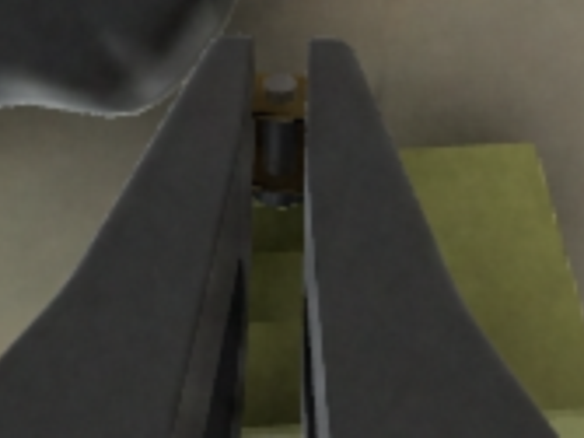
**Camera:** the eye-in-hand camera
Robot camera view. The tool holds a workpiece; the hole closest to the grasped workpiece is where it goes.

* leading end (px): [281, 197]
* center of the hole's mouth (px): [283, 260]
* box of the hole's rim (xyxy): [216, 202, 355, 324]
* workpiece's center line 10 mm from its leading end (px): [280, 85]
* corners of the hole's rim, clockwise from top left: [216, 208], [341, 202], [355, 317], [219, 324]
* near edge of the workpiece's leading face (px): [281, 218]
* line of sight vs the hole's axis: 37.8°
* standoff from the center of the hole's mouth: 11.5 mm
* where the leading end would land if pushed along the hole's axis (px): [282, 294]
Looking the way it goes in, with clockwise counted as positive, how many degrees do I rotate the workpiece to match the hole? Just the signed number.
-10.4
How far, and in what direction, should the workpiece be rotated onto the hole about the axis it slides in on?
10.4 degrees counterclockwise
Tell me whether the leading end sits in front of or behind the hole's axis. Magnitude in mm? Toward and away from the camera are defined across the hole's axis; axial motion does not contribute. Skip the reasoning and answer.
in front, 3.2 mm
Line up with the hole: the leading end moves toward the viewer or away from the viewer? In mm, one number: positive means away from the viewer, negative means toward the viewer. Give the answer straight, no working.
3.2
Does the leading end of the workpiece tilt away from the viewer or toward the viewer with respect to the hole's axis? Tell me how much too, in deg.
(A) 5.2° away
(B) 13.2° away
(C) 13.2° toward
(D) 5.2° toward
C
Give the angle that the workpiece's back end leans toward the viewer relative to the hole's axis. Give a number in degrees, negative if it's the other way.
-13.2
